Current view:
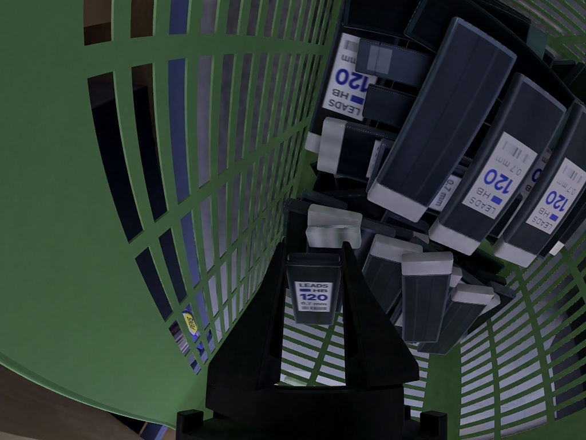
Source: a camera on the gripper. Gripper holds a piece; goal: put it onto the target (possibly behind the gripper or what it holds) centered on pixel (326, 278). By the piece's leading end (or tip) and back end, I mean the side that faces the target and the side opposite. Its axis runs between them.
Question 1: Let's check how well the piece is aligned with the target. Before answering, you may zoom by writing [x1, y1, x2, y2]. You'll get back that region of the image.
[240, 210, 410, 380]
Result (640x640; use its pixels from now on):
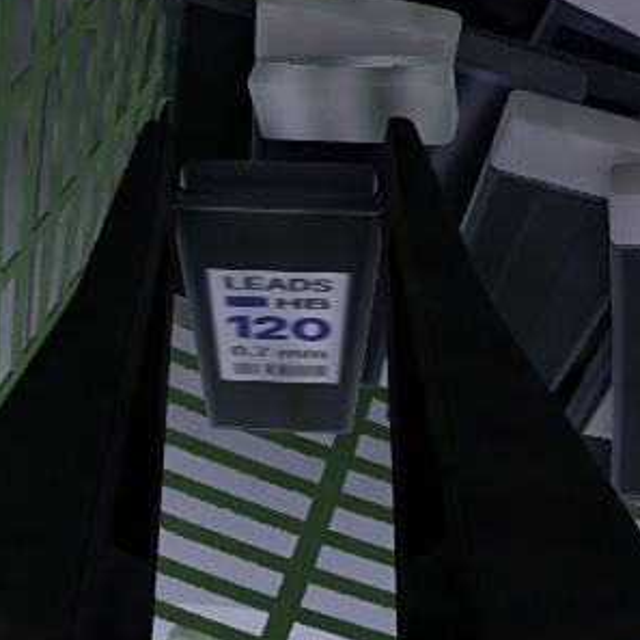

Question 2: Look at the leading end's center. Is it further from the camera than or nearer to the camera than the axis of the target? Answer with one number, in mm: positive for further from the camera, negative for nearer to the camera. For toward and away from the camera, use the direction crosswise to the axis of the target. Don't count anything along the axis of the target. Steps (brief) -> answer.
Leading end at (281, 304), target at (325, 256)
Gap along the axis ≈ 12.0 mm
Pushed straight on, it lands at (298, 256)
Its miss has a component of 7.8 px further from the camera
Scale that way ≈ 3.17 px/mm
Offset = 7.8 / 3.17 = 2.5 mm
Final answer: 2.5

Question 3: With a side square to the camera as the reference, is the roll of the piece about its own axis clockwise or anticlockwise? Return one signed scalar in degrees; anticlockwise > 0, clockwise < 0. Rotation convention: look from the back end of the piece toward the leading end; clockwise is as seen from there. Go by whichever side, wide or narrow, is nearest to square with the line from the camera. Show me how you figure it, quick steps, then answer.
Across its leading end, its midline runs from (196, 300) to (366, 306)
Square to the camera, that would run from (196, 299) to (366, 307)
So it's rolled about 2° anticlockwise
Final answer: 2

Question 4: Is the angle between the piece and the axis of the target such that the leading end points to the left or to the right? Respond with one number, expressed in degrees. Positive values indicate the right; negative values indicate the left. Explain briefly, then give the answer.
Leading end at (281, 304)
10 mm back along its center line: (278, 352)
If it were straight, that would be at (266, 346)
The difference has a component of 13.5 px to the right
At about 5.52 px/mm, that's 13.5 / 5.52 = 2.4 mm
Its back end leans asin(2.4 / 10) = 14° that way, so its leading end points to the left
Final answer: -14

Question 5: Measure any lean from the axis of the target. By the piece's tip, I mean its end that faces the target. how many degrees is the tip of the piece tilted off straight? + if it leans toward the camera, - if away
+5°

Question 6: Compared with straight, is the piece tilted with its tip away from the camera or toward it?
It's tilted with its tip toward the camera.

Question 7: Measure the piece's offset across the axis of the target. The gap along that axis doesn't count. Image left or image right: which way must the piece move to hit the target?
Image right

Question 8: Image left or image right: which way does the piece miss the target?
Image left

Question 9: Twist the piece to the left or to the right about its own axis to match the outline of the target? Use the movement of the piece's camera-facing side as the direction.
right

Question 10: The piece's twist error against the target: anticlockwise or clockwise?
The twist error is anticlockwise.
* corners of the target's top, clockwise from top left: (251, 65), (445, 107), (377, 393), (240, 357)
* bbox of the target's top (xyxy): [240, 65, 445, 393]
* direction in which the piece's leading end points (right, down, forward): [0.09, -0.72, 0.69]
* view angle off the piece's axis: 61°
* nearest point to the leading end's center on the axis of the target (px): (309, 305)
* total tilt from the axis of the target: 15°
